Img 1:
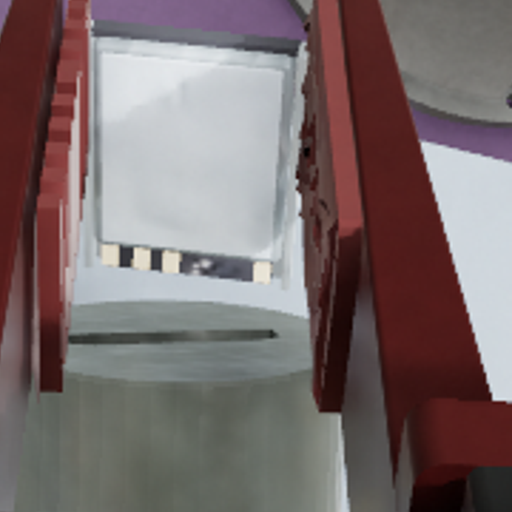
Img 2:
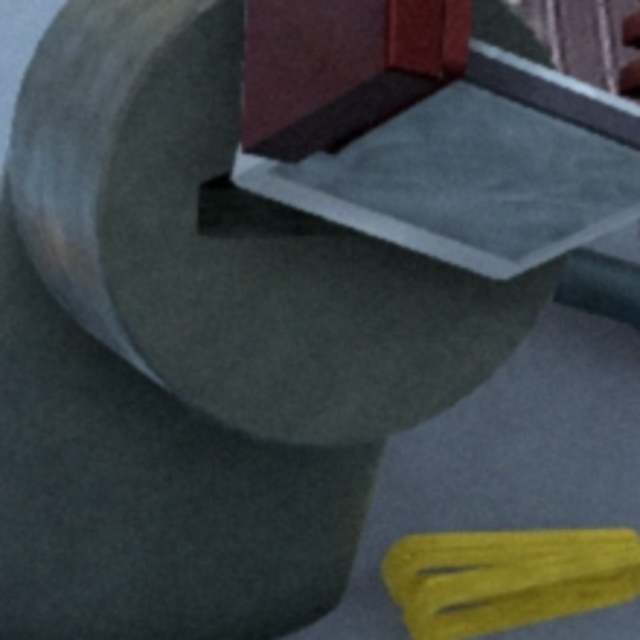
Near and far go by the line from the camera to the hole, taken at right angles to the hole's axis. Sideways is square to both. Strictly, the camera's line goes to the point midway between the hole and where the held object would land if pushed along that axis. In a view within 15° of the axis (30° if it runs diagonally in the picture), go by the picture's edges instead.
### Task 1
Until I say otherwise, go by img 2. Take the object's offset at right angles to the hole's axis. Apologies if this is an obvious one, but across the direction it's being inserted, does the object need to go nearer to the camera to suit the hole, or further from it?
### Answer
further

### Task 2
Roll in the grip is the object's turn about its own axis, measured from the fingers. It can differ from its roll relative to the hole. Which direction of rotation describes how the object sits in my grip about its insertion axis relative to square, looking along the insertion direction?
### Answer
Clockwise

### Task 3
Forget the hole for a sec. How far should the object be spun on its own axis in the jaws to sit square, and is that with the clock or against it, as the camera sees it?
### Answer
8 degrees against the clock

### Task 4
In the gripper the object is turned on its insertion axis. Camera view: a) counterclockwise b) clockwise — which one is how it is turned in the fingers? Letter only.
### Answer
b

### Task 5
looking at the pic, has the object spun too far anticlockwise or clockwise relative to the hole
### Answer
clockwise

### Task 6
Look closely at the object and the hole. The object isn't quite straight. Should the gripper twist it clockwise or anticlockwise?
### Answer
anticlockwise

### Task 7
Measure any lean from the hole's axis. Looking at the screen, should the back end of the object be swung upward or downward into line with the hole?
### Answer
downward

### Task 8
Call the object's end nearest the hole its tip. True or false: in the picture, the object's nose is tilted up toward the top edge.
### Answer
False

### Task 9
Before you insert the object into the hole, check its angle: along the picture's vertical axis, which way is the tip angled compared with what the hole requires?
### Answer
Down
